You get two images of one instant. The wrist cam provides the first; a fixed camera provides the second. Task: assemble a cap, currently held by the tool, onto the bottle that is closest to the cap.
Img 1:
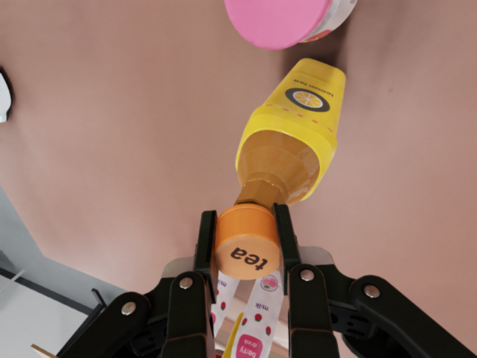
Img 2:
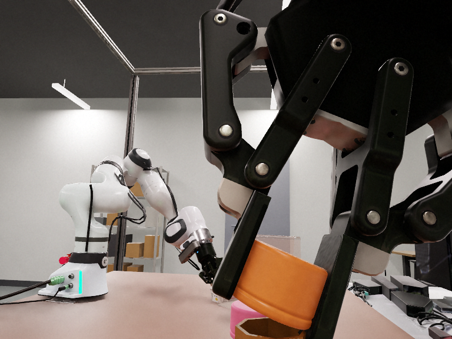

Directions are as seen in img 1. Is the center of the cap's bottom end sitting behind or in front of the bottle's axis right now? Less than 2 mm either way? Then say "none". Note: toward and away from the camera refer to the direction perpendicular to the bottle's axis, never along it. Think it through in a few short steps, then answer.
Img 1: leading end at x=246, y=225, bottle at x=253, y=217
Img 2: leading end at x=267, y=308, bottle at x=271, y=327
Let g be the gap along the axis, d the offset away from img 1's camera, and s the offset to the right in img 1
s ≈ -1.5 mm
In img 1 it looks 5.4 mm out along the axis: 0.73 g + 0.68 d = 5.4
In img 2 it looks 6.0 mm out along the axis: 0.96 g - 0.27 d - 0.06 s = 6.0
Solving: g = 6.4 mm, d = 1.0 mm
Answer: none
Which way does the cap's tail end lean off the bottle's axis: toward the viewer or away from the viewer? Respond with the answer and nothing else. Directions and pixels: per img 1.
Toward
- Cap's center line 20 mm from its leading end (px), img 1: x=247, y=258
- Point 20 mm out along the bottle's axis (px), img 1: x=239, y=246
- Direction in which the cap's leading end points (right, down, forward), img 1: [-0.01, -0.57, 0.82]
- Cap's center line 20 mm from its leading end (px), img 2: x=287, y=255
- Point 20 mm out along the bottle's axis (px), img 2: x=271, y=268
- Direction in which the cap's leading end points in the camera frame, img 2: [-0.40, 0.90, -0.16]
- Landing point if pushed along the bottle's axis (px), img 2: x=266, y=327
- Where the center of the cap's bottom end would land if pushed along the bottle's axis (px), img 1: x=250, y=217
